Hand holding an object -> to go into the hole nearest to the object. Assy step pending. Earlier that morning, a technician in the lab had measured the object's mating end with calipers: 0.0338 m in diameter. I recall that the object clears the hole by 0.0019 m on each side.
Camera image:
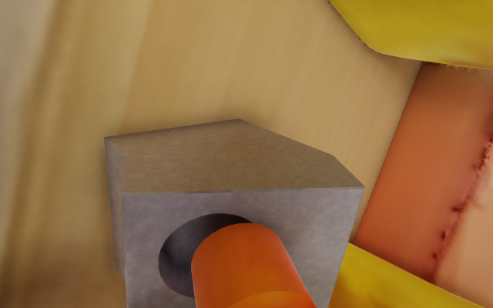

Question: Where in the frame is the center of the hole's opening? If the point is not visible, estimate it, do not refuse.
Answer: (213, 258)

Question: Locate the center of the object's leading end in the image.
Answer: (238, 261)

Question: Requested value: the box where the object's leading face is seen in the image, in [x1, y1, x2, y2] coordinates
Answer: [191, 222, 283, 295]

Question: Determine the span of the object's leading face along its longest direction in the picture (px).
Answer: 95 px

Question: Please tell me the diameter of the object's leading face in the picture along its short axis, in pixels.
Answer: 69 px

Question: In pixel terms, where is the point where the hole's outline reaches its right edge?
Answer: (266, 243)

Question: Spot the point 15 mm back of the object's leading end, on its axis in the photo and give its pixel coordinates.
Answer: (248, 295)

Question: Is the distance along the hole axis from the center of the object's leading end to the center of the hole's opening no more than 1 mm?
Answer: yes

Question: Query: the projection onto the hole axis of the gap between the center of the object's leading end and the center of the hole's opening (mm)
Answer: 0.3 mm

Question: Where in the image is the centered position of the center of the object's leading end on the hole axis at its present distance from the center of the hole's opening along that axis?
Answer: (213, 259)

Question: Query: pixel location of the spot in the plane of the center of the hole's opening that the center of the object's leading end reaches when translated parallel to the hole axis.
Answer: (238, 260)

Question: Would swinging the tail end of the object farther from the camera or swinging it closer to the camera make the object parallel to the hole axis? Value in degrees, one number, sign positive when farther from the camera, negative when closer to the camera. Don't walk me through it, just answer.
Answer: 0.0

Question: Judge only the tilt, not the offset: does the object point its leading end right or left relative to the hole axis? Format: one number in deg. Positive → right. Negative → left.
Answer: 0.2

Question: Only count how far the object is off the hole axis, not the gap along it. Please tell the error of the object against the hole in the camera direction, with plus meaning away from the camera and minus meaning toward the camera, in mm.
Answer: +4.2 mm
